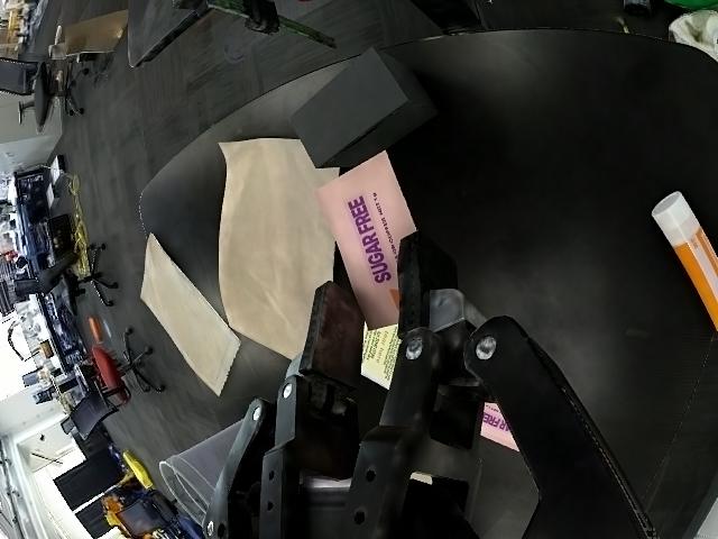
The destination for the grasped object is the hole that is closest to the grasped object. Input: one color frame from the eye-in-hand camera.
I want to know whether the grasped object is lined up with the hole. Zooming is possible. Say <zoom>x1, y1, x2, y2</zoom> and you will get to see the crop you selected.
<zoom>210, 0, 520, 310</zoom>
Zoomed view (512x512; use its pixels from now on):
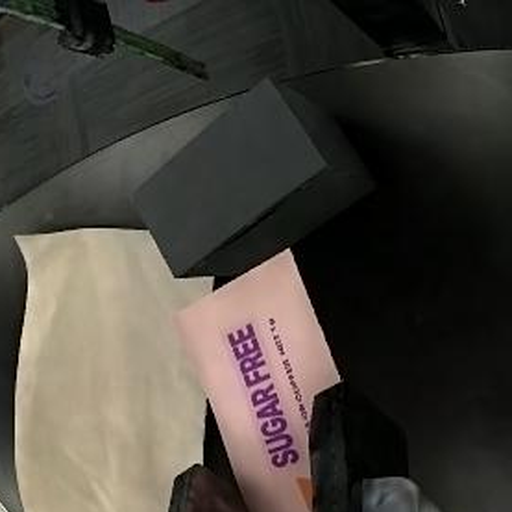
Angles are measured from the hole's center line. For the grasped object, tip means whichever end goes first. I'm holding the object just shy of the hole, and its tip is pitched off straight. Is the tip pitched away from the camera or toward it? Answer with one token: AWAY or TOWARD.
AWAY
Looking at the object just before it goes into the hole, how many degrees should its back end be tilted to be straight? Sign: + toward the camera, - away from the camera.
-2°
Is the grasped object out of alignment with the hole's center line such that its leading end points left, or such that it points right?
Right
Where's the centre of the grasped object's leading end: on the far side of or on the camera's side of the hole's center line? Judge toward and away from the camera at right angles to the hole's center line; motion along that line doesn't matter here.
Camera's side
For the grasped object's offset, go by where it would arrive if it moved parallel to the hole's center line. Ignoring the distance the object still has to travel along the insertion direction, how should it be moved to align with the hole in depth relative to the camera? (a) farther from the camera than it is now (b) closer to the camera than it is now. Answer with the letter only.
a
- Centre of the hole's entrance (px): x=252, y=226
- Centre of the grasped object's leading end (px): x=227, y=282
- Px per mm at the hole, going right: 3.6
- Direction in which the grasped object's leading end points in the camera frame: [-0.35, -0.94, 0.02]
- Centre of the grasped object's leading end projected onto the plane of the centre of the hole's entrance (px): x=194, y=222
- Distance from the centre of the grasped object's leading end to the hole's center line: 28.3 mm
